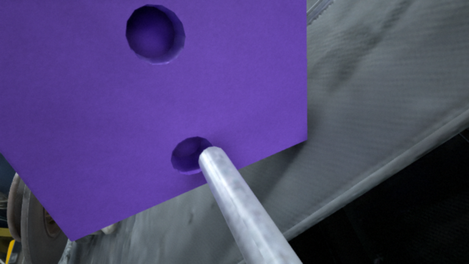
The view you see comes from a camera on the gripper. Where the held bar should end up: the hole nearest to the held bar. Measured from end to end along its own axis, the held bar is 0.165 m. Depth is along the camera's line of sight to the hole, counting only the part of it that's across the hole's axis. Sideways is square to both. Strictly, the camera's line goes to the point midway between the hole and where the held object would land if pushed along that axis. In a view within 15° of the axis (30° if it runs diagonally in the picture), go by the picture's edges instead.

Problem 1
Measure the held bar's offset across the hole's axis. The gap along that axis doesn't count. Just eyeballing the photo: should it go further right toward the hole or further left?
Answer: It should go further left.
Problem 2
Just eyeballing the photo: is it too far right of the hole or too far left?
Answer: It's too far right.
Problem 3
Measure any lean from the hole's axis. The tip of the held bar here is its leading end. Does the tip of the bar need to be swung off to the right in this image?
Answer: No.
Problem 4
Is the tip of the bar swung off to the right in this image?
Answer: Yes.
